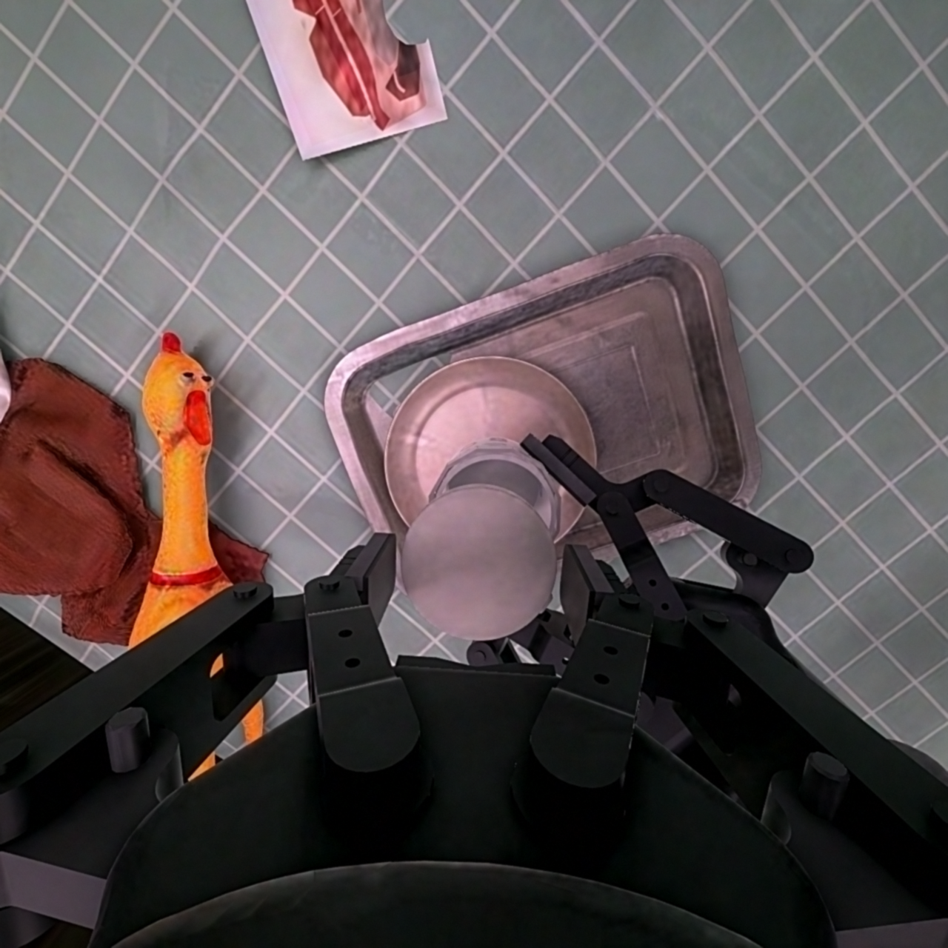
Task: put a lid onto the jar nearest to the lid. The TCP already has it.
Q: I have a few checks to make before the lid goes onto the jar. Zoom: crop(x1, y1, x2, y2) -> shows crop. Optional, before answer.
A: crop(310, 380, 610, 680)
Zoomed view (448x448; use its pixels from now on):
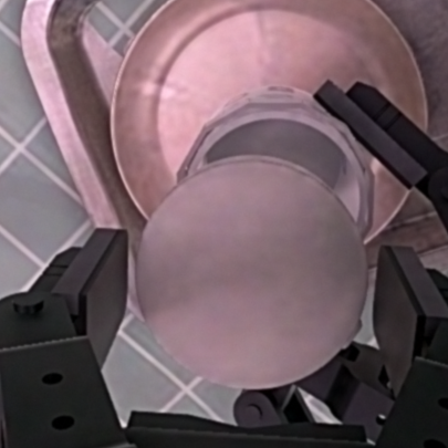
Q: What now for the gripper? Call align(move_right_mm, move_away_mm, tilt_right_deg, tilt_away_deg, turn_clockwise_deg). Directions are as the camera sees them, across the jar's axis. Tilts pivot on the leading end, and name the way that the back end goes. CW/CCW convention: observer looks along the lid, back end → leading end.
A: align(4.4, -14.6, 0, 8, 0)
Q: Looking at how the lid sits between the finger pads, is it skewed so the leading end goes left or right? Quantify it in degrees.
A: 0 degrees
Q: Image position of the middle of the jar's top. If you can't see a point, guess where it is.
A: (275, 201)
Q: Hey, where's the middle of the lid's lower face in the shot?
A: (258, 268)
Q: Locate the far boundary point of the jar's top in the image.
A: (276, 287)
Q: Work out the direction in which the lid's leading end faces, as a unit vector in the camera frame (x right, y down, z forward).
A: [0.03, -0.08, 1.00]
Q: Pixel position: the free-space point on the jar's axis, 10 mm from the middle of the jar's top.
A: (276, 214)
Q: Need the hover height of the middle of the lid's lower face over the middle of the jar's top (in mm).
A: 7 mm
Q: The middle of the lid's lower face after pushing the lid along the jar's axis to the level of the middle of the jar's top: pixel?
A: (258, 257)
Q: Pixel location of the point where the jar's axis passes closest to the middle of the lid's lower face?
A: (275, 210)
